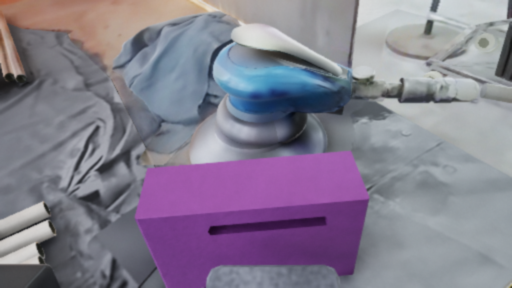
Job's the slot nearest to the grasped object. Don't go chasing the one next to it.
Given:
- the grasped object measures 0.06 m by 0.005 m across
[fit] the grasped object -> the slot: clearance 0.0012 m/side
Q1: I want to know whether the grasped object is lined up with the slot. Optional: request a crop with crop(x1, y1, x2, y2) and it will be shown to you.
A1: crop(130, 48, 370, 288)
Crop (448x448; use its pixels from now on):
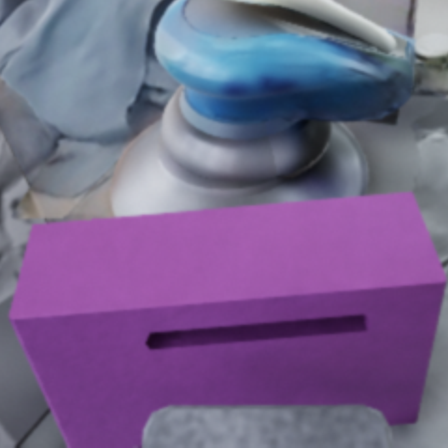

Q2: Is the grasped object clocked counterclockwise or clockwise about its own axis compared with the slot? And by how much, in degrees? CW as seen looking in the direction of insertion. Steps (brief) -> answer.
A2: Across its leading end, its midline runs from [155, 405] to [377, 404]
Matched to the slot, that would run from [156, 406] to [377, 403]
So it's rolled about 1° clockwise
=> Clockwise, 1°

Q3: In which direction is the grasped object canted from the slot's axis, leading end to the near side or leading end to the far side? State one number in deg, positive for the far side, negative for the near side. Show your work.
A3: If it were straight, the grasped object would be seen about 59° from end-on
It's seen about 70° from end-on
Its tail end leans 70 - 59 = 11° to the far side, so its leading end points to the near side
=> -11

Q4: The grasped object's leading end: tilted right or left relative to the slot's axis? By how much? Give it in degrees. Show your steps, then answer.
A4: Leading end at [265, 404]
10 mm back along its center line: [266, 446]
If it were straight, that would be at [269, 443]
The difference has a component of 3.5 px left
At about 4.21 px/mm, that's 3.5 / 4.21 = 0.8 mm
Its tail end leans asin(0.8 / 10) = 5° that way, so its leading end points right
=> Right, 5°
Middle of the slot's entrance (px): [258, 332]
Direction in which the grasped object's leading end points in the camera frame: [0.01, -0.77, 0.63]
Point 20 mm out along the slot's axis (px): [264, 397]
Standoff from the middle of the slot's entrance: 22.2 mm
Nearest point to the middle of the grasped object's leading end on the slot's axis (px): [265, 405]
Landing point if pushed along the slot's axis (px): [258, 331]
